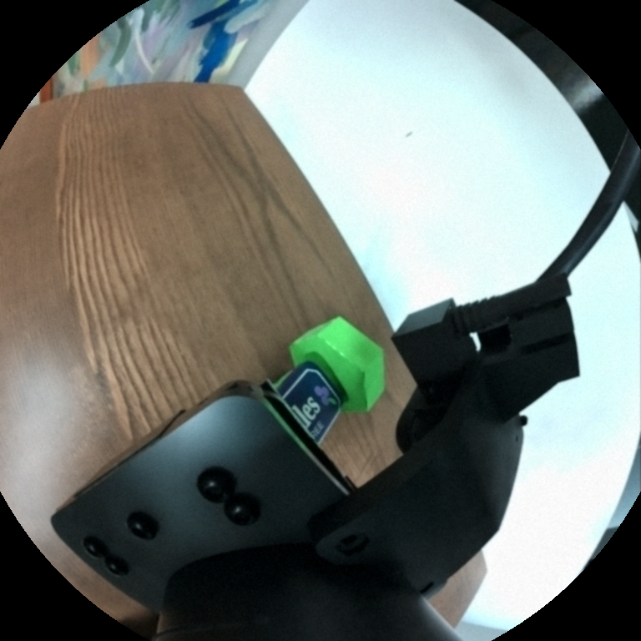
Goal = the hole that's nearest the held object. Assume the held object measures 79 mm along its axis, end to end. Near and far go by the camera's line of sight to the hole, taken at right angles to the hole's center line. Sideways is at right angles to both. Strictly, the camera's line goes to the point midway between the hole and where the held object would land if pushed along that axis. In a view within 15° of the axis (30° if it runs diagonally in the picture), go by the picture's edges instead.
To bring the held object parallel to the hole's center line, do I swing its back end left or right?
Left
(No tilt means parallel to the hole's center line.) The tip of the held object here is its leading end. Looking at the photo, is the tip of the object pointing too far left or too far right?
It's pointing too far left.
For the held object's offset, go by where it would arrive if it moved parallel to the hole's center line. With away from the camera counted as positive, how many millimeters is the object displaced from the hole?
5.1 mm
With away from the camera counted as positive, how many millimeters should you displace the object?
-5.1 mm
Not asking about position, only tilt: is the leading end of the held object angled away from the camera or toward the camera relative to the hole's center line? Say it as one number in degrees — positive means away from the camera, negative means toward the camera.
8
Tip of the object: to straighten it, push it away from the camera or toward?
Toward
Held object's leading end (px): (321, 385)
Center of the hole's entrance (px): (326, 378)
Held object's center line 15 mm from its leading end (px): (309, 400)
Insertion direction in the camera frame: [0.62, -0.46, 0.64]
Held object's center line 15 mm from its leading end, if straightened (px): (306, 399)
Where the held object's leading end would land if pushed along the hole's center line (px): (324, 382)
